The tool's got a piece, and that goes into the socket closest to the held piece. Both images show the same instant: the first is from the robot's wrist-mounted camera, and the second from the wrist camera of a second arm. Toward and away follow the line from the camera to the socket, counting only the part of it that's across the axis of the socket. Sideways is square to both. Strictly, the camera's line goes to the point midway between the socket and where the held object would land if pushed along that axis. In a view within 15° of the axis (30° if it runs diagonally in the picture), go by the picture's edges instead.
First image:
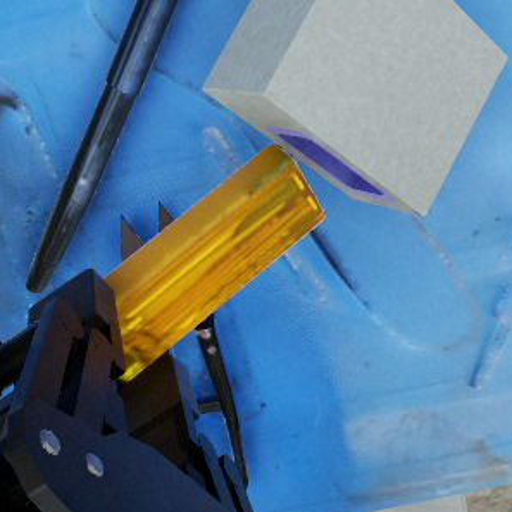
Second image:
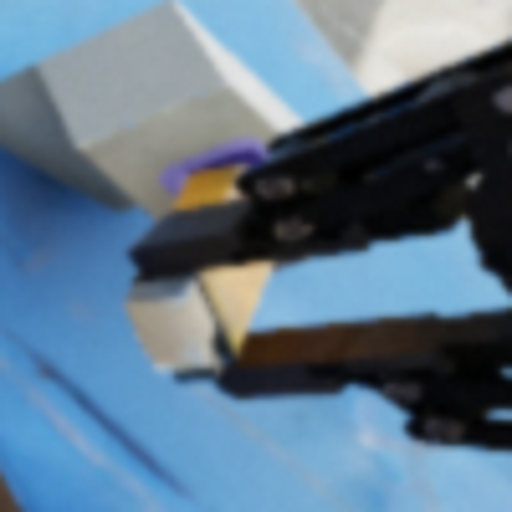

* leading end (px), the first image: (301, 179)
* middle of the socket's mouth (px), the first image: (331, 165)
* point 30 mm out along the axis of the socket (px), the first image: (274, 270)
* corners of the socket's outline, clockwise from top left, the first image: (274, 132), (309, 138), (387, 196), (350, 188)
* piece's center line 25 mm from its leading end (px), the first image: (223, 243)
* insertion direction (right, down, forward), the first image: [0.47, -0.87, 0.12]
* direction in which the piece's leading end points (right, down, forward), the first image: [0.76, -0.63, 0.14]
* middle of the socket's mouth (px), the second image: (249, 199)
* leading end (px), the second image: (235, 207)
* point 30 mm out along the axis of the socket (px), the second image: (290, 267)
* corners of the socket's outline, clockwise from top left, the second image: (169, 179), (251, 146), (331, 221), (247, 251)
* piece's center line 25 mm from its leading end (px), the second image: (217, 246)
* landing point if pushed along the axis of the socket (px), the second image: (226, 192)
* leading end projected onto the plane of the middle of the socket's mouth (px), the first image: (314, 155)

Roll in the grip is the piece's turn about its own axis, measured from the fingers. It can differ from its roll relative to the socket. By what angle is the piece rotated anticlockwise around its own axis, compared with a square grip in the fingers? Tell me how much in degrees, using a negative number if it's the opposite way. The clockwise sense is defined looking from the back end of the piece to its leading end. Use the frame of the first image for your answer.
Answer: -8

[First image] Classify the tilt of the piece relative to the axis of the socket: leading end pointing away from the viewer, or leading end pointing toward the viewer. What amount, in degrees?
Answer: 2° away

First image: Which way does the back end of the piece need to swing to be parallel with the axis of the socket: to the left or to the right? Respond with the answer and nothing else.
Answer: right

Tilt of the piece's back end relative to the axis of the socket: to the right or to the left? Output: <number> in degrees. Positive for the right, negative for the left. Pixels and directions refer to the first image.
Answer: -22

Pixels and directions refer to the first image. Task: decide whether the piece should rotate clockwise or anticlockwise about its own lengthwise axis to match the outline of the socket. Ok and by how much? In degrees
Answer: 13° anticlockwise
